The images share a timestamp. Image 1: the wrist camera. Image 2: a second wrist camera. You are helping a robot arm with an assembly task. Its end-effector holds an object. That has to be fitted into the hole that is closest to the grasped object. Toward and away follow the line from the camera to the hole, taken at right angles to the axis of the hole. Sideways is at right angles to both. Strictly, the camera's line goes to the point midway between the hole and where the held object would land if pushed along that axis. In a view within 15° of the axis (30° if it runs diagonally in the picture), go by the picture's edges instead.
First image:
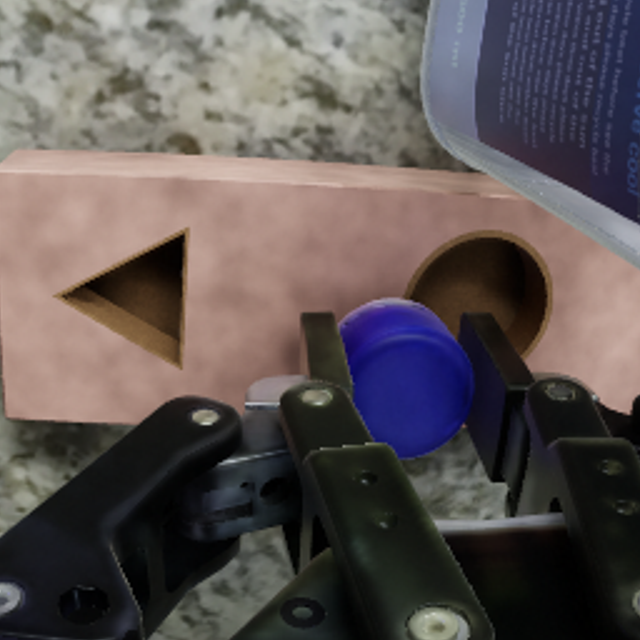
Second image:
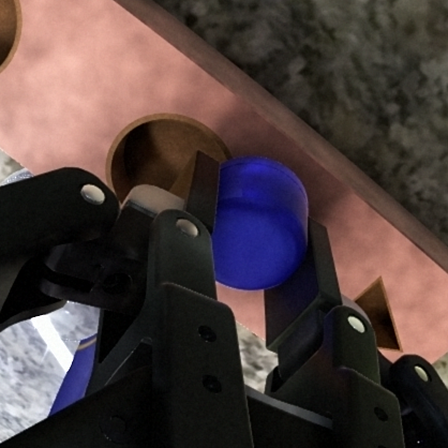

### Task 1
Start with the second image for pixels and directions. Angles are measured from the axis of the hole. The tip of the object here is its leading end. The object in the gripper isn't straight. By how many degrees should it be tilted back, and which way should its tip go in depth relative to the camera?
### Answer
5.8°, tip away from the camera

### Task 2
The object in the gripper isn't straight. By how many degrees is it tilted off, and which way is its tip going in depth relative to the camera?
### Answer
5.8°, tip toward the camera

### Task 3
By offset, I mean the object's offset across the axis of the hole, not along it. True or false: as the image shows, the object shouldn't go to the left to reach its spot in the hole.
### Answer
False

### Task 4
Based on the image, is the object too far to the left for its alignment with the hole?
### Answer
No

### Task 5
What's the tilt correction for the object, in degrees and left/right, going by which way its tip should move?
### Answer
2.7° right
